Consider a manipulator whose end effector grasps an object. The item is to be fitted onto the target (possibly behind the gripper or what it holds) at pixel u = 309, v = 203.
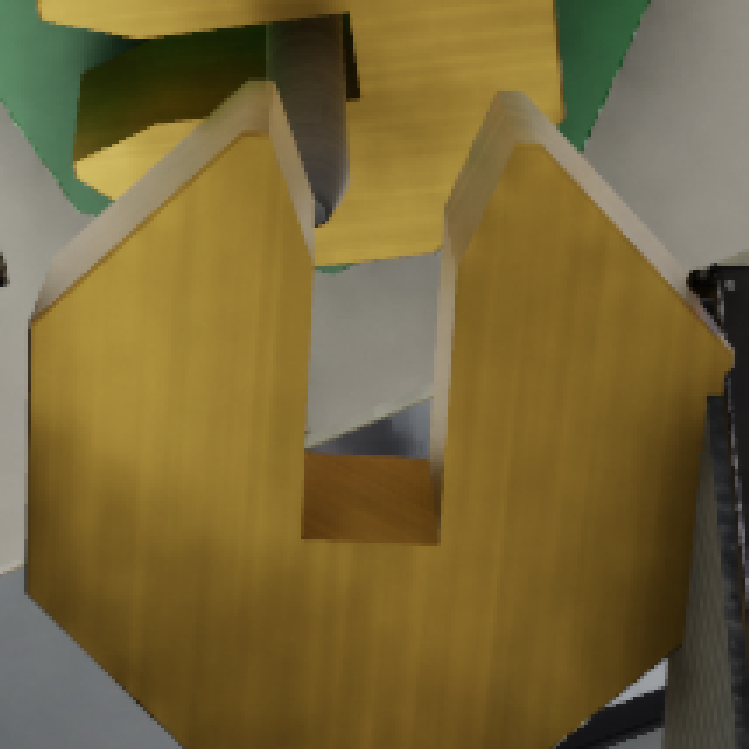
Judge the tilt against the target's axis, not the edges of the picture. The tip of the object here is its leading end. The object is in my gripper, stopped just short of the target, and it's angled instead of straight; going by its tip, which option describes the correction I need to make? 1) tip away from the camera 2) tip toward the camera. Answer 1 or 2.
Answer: 2
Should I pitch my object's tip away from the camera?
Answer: No.
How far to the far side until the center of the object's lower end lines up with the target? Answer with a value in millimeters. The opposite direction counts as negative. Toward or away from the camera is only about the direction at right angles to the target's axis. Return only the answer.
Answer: 3
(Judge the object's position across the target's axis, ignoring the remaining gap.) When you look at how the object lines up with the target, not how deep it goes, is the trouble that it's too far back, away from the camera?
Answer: No
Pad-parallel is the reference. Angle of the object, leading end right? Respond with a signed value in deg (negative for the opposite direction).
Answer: -1
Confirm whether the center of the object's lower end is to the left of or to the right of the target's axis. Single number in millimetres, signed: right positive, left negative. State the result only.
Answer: 3
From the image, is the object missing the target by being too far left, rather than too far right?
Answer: No
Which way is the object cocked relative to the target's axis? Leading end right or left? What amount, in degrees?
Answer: 0 degrees
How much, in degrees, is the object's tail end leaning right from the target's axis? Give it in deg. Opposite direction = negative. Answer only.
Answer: 0
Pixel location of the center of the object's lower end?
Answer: (369, 395)
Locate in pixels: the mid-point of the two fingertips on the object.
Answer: (381, 255)
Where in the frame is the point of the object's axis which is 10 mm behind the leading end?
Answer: (372, 457)
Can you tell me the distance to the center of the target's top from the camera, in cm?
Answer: 16.1 cm
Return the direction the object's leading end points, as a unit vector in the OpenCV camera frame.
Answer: [0.03, -0.28, 0.96]
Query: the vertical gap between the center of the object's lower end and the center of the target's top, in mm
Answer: 23
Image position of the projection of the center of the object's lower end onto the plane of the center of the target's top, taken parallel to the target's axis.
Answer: (355, 169)
